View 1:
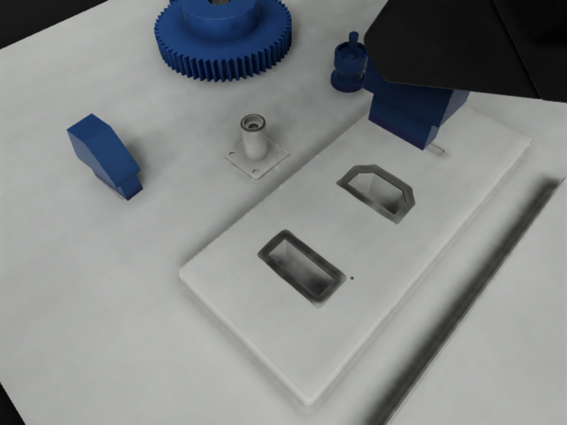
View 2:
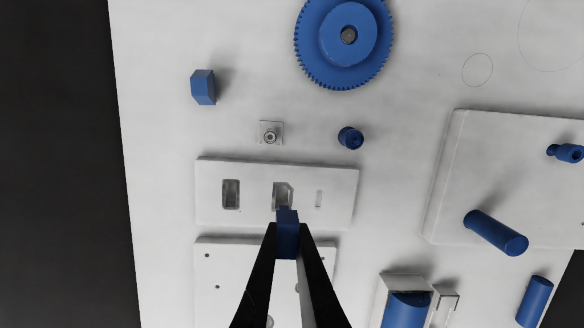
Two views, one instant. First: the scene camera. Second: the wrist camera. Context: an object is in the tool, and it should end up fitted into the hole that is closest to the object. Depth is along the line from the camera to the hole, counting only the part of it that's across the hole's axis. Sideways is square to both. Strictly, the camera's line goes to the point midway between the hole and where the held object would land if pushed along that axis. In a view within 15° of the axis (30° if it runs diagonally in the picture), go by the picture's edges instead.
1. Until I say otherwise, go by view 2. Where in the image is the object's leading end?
(284, 217)
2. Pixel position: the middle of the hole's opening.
(282, 197)
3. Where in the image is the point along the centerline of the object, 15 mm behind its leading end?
(285, 230)
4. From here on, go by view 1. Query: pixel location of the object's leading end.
(403, 126)
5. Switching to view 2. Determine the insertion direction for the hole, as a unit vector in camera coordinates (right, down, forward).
[-0.07, -0.28, 0.96]
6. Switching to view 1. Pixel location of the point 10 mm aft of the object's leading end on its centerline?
(412, 95)
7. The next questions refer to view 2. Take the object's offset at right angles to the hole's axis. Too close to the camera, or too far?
Too far.
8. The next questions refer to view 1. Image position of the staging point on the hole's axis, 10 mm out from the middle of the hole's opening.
(385, 168)
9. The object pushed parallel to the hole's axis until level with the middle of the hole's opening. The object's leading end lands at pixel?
(384, 191)
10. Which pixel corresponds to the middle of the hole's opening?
(379, 189)
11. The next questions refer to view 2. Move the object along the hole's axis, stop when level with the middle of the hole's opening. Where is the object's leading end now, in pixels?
(282, 199)
